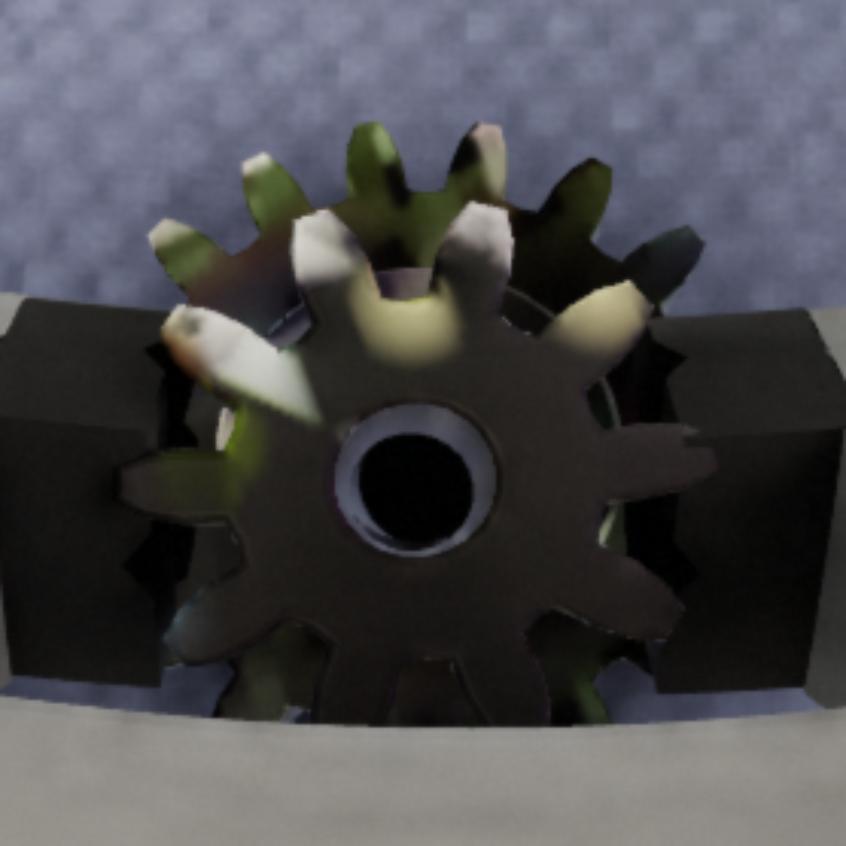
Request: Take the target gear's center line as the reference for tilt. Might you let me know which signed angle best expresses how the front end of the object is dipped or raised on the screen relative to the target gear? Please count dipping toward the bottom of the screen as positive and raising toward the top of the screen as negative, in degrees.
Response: -2°
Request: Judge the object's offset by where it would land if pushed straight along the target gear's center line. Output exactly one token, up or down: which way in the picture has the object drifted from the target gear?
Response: down
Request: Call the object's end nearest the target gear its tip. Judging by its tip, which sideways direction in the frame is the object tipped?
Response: Left
